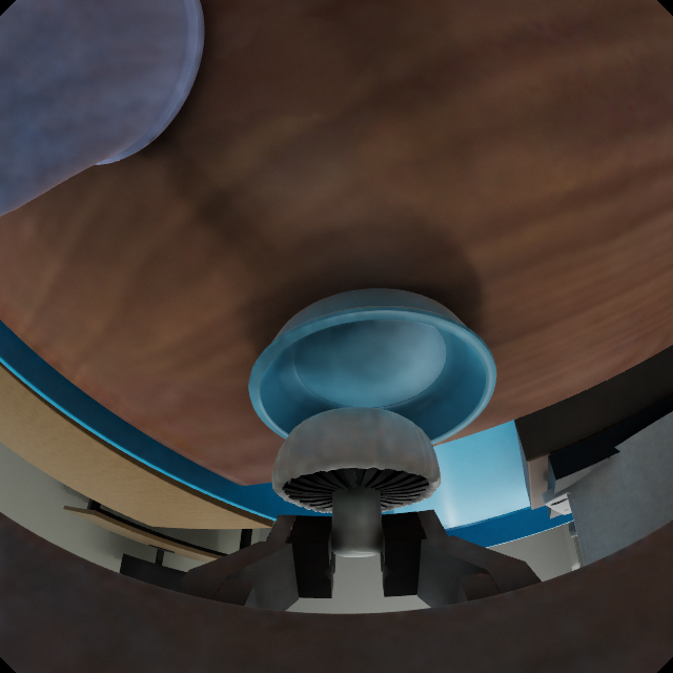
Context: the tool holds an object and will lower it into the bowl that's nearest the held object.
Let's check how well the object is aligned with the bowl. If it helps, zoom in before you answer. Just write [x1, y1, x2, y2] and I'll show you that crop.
[120, 210, 540, 630]
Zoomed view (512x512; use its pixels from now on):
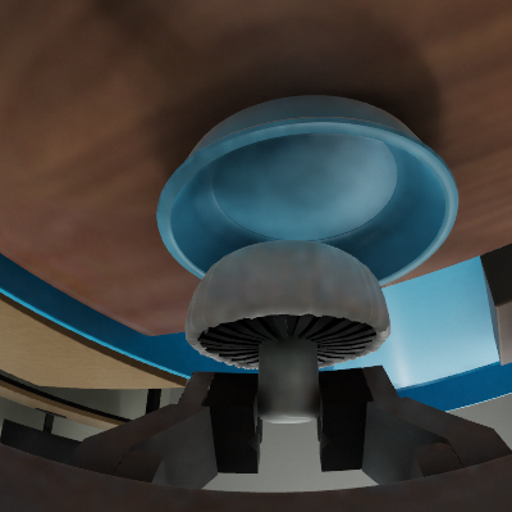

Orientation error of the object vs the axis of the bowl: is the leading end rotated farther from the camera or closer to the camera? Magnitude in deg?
0 degrees

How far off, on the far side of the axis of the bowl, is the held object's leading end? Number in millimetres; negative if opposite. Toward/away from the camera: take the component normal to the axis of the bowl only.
6.8

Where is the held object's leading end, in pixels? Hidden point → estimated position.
(286, 274)

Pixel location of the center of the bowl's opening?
(310, 240)

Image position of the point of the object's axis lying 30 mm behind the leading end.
(288, 395)

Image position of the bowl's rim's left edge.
(174, 244)

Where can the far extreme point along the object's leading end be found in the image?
(289, 303)

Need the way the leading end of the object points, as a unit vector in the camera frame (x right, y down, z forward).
[0.01, -0.70, 0.71]

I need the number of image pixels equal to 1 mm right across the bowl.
4.2

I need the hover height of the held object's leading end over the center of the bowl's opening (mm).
5.5 mm

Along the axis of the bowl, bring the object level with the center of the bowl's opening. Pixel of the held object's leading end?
(286, 255)
